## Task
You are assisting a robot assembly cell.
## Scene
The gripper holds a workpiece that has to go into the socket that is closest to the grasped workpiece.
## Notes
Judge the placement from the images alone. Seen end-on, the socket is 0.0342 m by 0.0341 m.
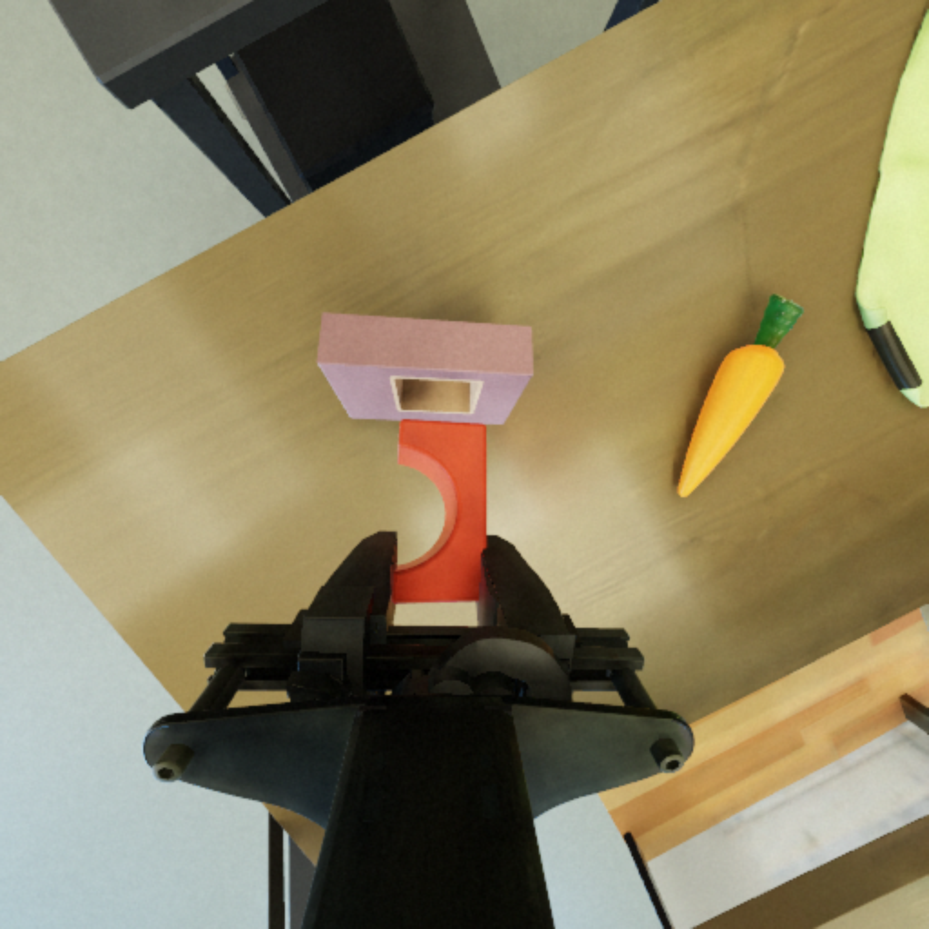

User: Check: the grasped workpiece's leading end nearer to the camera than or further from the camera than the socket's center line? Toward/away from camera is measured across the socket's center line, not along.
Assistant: Nearer
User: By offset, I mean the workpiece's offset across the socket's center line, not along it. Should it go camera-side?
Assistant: No.
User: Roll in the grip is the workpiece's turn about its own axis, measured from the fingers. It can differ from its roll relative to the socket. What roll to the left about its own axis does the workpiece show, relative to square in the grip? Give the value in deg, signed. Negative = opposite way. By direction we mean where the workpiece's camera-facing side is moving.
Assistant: -7
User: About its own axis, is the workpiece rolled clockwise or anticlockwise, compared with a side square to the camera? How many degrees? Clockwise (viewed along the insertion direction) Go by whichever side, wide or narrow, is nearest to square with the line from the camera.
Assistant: 7° clockwise
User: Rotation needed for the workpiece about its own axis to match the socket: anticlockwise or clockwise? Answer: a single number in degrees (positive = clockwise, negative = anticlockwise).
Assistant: -6
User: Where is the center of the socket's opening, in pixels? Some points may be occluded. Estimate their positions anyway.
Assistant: (436,397)
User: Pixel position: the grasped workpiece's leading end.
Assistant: (439,433)
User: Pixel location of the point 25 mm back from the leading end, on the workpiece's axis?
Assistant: (438,499)
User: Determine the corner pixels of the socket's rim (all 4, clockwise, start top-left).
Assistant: (394,378), (479,382), (470,412), (400,409)
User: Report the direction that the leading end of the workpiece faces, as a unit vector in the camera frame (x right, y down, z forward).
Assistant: [0.00, -0.98, 0.21]
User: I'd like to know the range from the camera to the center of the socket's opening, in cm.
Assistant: 16.7 cm
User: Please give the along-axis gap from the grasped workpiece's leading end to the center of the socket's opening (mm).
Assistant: 23.6
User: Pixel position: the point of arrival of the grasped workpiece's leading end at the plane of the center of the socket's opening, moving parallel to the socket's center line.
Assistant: (440,375)
